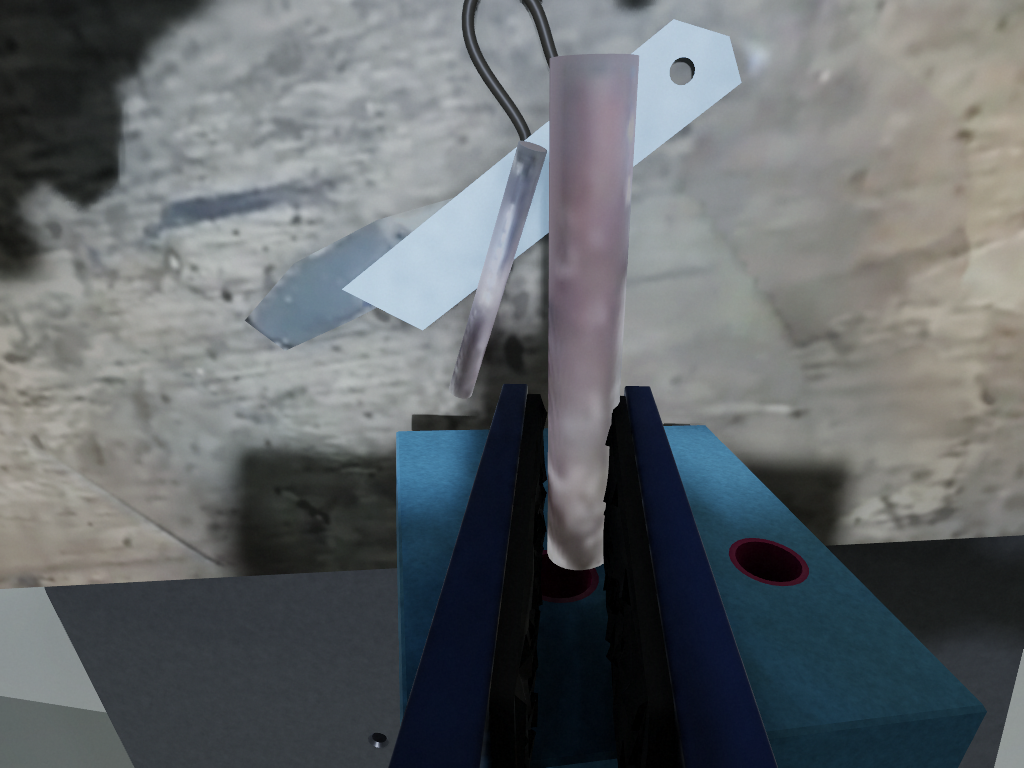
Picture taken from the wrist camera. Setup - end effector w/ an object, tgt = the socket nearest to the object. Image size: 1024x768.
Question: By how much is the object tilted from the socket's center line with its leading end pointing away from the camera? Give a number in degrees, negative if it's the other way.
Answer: 1

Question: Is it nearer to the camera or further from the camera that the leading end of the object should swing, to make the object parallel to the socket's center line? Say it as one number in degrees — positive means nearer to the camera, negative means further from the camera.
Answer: 1

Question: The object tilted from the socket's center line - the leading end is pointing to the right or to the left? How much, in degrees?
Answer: Right, 5°
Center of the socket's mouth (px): (557, 575)
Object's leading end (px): (579, 551)
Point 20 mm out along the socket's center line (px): (570, 471)
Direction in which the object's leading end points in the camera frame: [0.02, 0.91, 0.40]
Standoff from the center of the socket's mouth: 5.4 mm
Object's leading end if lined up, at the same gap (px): (560, 548)
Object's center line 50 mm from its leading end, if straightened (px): (622, 239)
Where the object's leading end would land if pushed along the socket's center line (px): (575, 577)
